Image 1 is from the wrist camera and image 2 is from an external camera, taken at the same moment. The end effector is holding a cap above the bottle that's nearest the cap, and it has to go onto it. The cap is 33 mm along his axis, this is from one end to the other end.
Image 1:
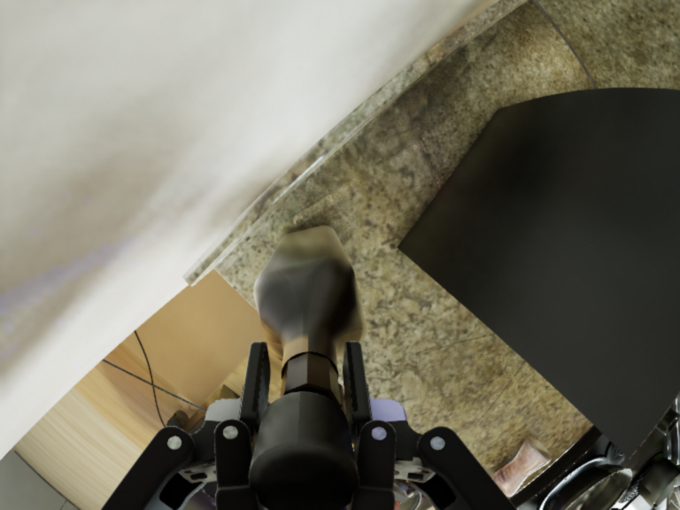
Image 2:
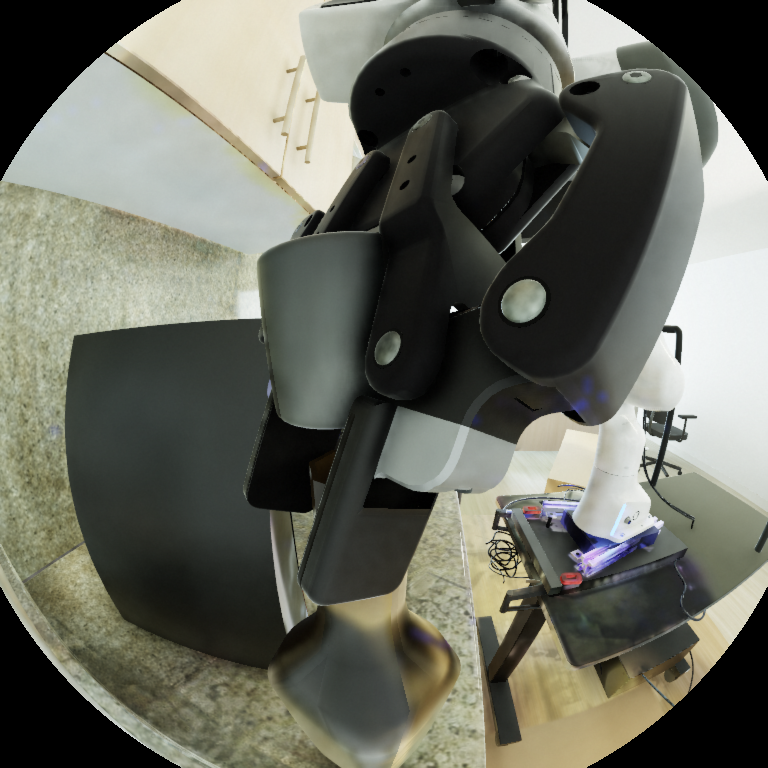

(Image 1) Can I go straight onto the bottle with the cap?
Not yet. Swing the cap's rear end 8° away from the camera, pivoting on its leading end. Shift the cap 1.8 mm right and 4.0 mm away from the camera. Then guide it straight on.

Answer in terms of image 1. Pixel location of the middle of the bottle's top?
(309,408)

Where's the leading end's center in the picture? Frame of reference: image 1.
(304,426)

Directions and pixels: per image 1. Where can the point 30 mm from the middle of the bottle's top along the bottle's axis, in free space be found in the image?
(309,460)

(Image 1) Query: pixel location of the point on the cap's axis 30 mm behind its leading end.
(303,481)

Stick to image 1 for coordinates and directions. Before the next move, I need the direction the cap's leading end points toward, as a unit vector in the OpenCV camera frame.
[-0.09, -0.06, 0.99]

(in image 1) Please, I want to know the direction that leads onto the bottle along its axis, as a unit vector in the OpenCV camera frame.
[-0.07, -0.20, 0.98]

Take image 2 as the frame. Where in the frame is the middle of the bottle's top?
(359,466)

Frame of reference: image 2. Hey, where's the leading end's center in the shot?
(347,404)

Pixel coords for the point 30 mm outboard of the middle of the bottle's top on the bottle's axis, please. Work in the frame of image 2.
(359,341)

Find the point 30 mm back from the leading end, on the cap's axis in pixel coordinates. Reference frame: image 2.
(332,264)

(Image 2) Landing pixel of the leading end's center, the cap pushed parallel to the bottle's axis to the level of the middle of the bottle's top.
(348,472)

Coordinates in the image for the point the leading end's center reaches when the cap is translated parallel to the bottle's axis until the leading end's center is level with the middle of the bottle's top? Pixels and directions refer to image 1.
(305,400)
